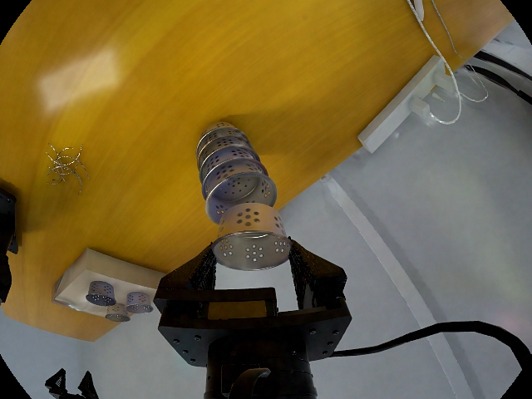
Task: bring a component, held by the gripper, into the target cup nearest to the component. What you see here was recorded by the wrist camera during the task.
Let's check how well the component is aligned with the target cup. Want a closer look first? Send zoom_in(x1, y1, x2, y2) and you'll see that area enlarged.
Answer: zoom_in(180, 140, 310, 270)
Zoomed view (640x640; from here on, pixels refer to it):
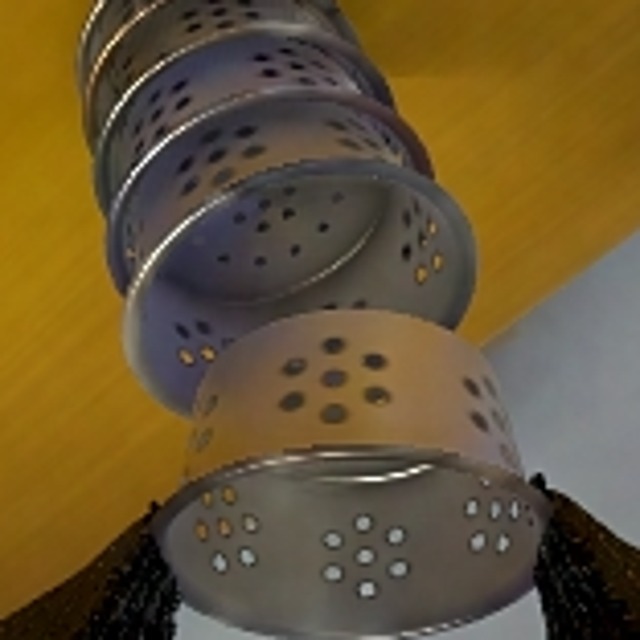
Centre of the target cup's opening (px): [307, 311]
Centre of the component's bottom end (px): [349, 402]
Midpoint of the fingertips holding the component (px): [352, 524]
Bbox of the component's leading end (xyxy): [199, 303, 498, 480]
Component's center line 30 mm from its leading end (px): [353, 535]
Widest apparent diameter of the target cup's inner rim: 337 px
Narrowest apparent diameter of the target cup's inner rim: 231 px
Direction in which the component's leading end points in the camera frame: [-0.07, -0.74, 0.67]
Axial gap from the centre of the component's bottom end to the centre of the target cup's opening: 16.8 mm
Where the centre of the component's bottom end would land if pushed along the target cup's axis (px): [325, 342]
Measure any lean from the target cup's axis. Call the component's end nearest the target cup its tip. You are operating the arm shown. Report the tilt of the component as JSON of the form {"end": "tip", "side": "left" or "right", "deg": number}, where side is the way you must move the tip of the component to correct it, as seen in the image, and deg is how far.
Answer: {"end": "tip", "side": "left", "deg": 16}
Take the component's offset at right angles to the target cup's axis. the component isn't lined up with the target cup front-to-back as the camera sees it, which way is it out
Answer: back, away from the camera
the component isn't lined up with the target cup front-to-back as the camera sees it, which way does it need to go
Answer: forward, toward the camera
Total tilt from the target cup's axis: 16 deg
